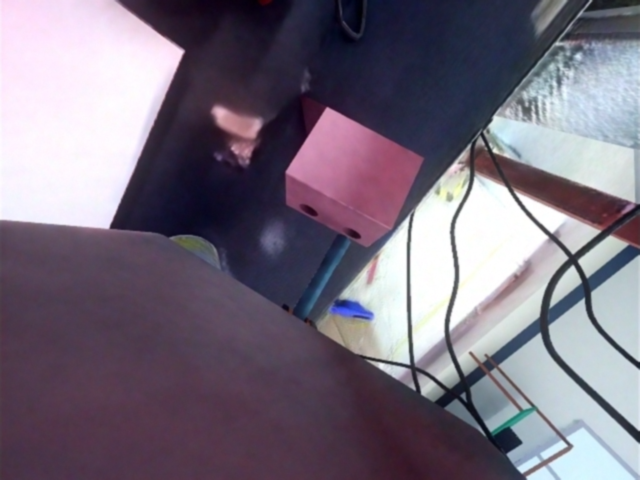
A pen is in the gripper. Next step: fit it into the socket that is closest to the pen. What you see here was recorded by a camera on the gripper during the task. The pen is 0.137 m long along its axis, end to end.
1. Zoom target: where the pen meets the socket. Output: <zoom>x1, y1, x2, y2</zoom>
<zoom>290, 200, 390, 300</zoom>
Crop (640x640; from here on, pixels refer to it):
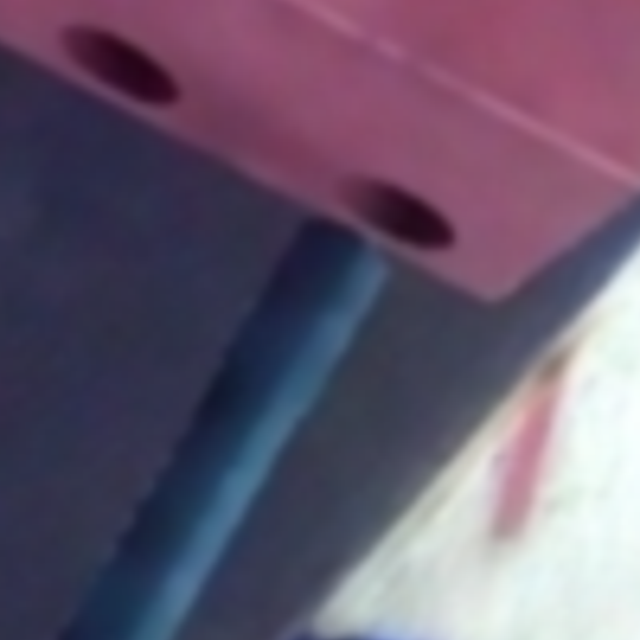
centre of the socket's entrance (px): [392, 212]
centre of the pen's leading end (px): [348, 240]
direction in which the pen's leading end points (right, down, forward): [0.50, -0.79, 0.35]

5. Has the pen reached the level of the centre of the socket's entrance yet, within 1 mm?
no
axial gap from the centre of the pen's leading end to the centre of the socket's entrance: 5.4 mm
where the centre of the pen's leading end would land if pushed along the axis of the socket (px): [368, 200]

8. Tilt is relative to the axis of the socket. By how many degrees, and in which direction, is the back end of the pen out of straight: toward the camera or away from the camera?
4.9°, toward the camera

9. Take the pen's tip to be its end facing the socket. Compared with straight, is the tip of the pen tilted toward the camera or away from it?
The tip is tilted 4.9° away from the camera.

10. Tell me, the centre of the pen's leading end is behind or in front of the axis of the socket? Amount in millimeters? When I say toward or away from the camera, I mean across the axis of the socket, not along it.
in front, 0.1 mm

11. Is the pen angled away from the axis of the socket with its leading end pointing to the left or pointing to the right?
right

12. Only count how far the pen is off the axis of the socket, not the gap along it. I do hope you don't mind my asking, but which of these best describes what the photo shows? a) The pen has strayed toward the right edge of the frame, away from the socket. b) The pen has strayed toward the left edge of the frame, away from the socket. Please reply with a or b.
b

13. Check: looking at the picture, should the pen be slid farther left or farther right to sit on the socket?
Farther right
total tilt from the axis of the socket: 5.8 degrees
